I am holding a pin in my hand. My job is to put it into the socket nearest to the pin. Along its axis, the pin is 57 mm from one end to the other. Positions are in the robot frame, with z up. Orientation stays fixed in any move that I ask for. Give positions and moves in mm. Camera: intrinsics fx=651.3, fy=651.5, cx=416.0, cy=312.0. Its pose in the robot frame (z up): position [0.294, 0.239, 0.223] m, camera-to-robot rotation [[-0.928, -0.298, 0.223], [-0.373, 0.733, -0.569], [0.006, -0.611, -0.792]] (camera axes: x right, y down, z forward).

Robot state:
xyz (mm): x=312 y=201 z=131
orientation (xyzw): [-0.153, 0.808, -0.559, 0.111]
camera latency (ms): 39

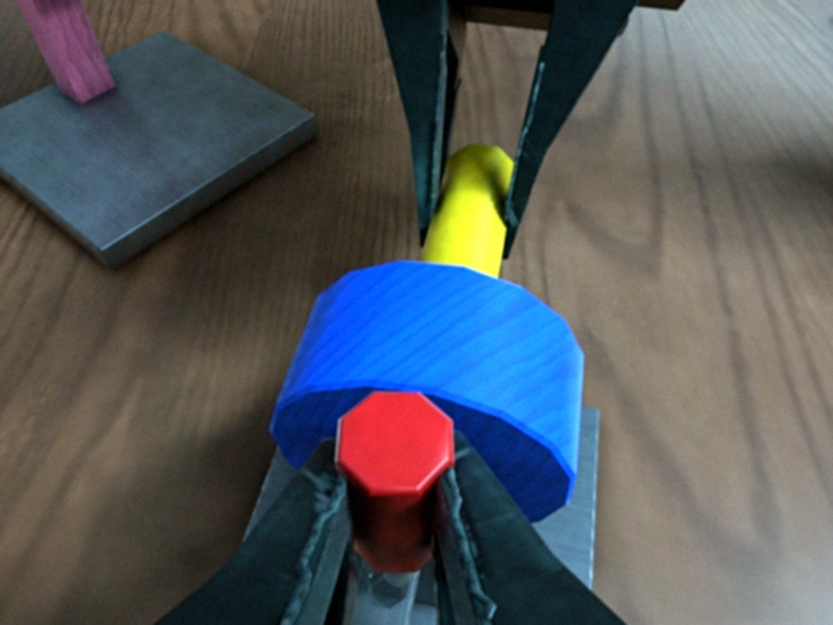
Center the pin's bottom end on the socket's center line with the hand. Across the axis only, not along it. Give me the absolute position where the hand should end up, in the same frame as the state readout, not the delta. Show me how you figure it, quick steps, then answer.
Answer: Now at x=312 y=201 z=131
Move by x=2 y=1 z=0
x: 312 + 2 = 314
y: 201 + 1 = 202
z: 131 + 0 = 131
Answer: x=314 y=202 z=131
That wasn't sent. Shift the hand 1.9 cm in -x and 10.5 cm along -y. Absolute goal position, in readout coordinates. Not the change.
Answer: x=293 y=96 z=131
